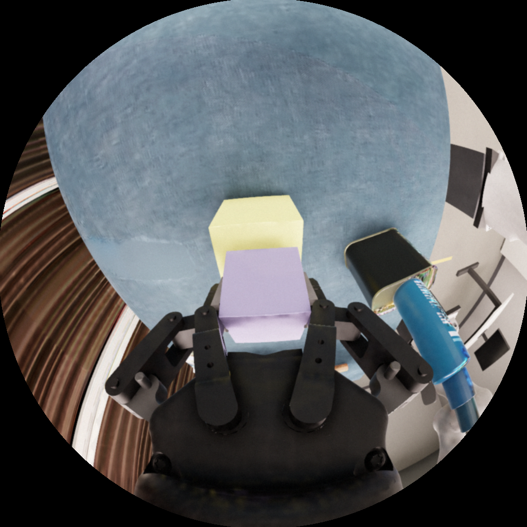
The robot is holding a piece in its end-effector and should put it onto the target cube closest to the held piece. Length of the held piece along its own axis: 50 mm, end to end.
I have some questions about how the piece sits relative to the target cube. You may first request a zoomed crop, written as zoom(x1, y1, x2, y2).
zoom(150, 160, 330, 340)
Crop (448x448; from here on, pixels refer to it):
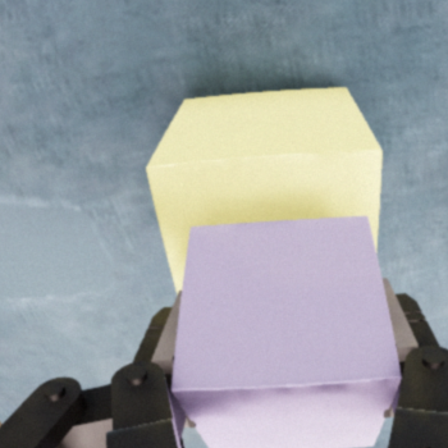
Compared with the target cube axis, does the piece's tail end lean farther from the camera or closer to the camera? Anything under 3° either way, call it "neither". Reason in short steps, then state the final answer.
If it were straight, the piece would be seen about 39° from end-on
It's seen about 51° from end-on
Its tail end leans 51 - 39 = 12° farther from the camera, so its leading end points closer to the camera
So: farther
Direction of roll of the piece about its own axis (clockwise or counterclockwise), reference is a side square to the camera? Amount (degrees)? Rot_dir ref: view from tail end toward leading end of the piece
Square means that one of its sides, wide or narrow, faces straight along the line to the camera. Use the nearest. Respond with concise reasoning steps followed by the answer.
Across its leading end, its midline runs from [205, 280] to [361, 270]
Square to the camera, that would run from [205, 279] to [361, 272]
So it's rolled about 1° counterclockwise
So: counterclockwise, 1°
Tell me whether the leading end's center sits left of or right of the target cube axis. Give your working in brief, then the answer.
Leading end at [283, 275], target cube at [271, 254]
Gap along the axis ≈ 7.3 mm
Pushed straight on, it lands at [282, 261]
Its miss has a component of 10.9 px right
Scale that way ≈ 3.04 px/mm
Offset = 10.9 / 3.04 = 3.6 mm
So: right
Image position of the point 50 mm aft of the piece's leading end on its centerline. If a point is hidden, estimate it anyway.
[290, 426]
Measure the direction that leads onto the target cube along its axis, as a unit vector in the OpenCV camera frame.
[-0.03, -0.60, 0.80]
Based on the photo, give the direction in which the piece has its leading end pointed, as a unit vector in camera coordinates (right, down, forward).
[-0.04, -0.76, 0.65]
